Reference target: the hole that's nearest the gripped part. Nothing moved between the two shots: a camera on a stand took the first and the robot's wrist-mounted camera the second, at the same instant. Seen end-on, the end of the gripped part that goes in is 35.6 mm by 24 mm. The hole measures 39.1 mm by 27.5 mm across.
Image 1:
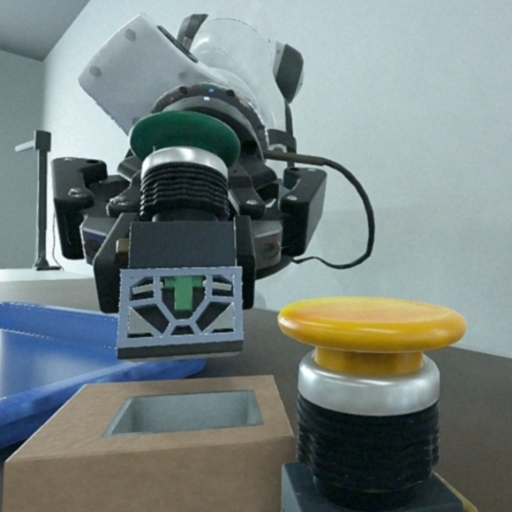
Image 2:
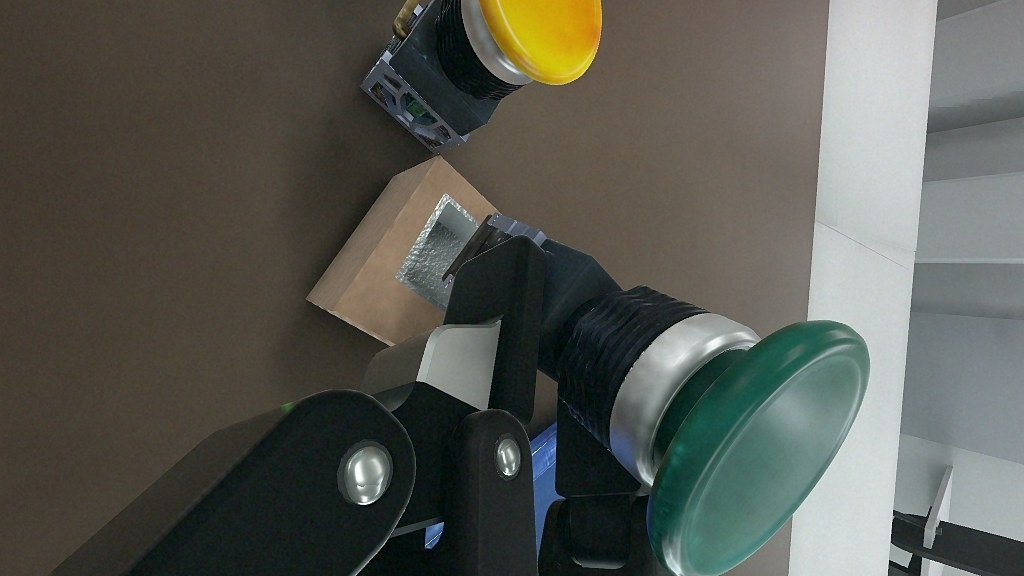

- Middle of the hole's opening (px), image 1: (190, 409)
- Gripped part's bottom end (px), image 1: (184, 357)
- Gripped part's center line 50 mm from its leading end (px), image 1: (188, 210)
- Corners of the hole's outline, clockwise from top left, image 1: (133, 397), (250, 390), (256, 423), (110, 434)
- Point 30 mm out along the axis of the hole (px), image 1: (193, 313)
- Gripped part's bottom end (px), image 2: (505, 279)
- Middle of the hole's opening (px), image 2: (471, 273)
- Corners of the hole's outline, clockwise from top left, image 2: (448, 201), (527, 272), (492, 338), (400, 275)
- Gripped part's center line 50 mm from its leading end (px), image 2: (624, 364)
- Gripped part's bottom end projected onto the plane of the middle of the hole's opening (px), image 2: (475, 277)
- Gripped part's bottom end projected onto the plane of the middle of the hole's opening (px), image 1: (183, 410)

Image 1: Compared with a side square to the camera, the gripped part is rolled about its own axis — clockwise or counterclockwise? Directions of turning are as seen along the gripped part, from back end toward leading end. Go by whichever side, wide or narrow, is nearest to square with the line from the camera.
Clockwise

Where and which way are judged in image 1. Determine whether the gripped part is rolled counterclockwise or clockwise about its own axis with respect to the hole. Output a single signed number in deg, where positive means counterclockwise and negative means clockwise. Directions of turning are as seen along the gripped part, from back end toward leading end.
1

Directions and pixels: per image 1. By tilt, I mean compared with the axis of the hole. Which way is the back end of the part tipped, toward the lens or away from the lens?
Away from the lens

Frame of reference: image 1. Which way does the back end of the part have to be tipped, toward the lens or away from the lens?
Toward the lens
